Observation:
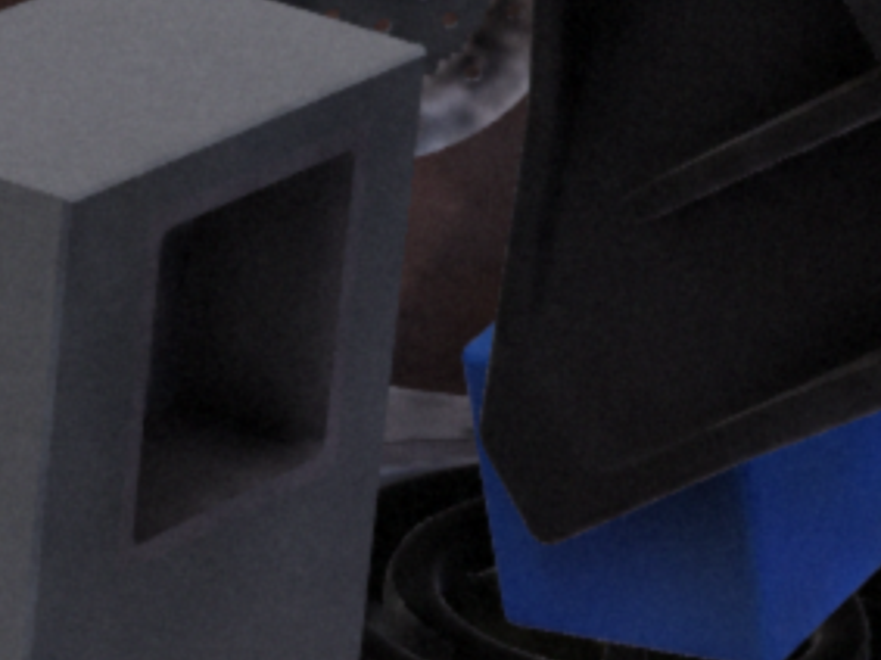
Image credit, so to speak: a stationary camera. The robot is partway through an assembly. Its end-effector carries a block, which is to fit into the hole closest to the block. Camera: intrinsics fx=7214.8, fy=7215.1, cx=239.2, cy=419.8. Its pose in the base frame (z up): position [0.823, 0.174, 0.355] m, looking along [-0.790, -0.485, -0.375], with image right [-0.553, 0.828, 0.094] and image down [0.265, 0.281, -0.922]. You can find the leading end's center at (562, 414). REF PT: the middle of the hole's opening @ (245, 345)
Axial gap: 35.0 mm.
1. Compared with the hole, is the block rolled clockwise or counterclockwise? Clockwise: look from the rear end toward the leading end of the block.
counterclockwise
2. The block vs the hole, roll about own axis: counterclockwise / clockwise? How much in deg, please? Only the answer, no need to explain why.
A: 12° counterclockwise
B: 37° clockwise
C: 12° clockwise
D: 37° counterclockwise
A
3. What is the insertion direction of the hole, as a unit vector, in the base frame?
[0.00, -1.00, 0.00]
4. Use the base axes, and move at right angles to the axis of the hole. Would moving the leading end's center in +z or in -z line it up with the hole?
-z
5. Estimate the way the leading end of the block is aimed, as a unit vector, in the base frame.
[-0.02, -0.99, -0.16]
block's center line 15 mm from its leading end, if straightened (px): (702, 460)
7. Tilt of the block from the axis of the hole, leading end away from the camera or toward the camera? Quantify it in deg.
away, 5°
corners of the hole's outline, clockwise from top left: (161, 231), (356, 147), (323, 453), (131, 548)
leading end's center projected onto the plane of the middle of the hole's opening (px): (248, 310)
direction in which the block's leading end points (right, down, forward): [-0.82, -0.13, 0.55]
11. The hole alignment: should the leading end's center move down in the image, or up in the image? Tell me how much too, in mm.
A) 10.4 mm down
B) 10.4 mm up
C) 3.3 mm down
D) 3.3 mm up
C
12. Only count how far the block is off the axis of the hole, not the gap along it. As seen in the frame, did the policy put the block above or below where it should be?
Above
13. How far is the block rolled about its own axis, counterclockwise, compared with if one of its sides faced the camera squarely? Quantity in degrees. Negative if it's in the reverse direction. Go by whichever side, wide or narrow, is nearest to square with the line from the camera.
32
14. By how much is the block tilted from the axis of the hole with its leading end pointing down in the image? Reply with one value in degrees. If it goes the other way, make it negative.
8
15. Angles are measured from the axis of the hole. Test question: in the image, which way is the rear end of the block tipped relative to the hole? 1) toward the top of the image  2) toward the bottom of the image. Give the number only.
1
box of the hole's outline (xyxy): [131, 147, 356, 548]
